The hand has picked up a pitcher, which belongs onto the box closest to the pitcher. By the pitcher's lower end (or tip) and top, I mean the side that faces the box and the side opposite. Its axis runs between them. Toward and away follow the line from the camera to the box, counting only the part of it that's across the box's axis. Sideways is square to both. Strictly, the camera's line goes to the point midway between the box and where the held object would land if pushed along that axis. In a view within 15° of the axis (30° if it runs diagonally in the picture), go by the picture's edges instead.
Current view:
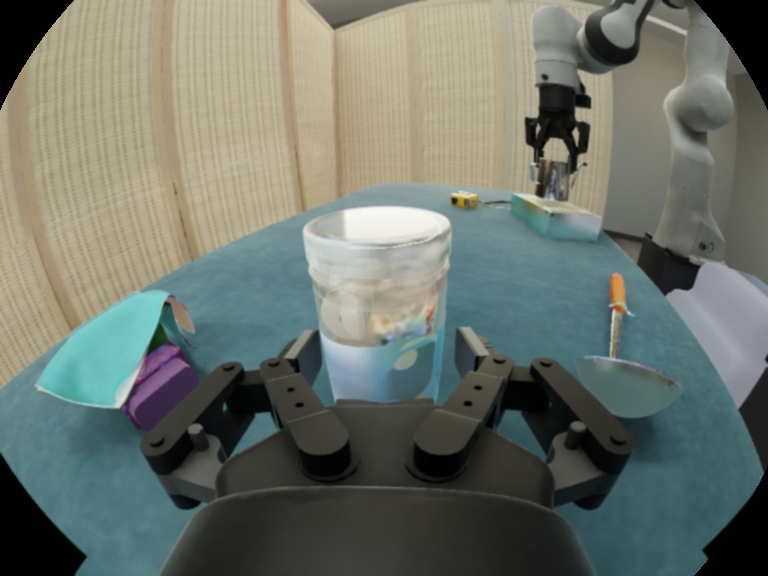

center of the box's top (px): (553, 203)
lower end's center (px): (551, 198)
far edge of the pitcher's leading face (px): (551, 196)
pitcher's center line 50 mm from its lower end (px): (554, 174)
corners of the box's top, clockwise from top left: (511, 193), (556, 197), (602, 217), (550, 212)
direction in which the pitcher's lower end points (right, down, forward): [0.03, 0.88, 0.47]
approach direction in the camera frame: [0.03, 0.89, 0.46]
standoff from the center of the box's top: 9.9 mm
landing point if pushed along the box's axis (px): (550, 202)

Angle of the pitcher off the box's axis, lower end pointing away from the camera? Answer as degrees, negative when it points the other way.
1
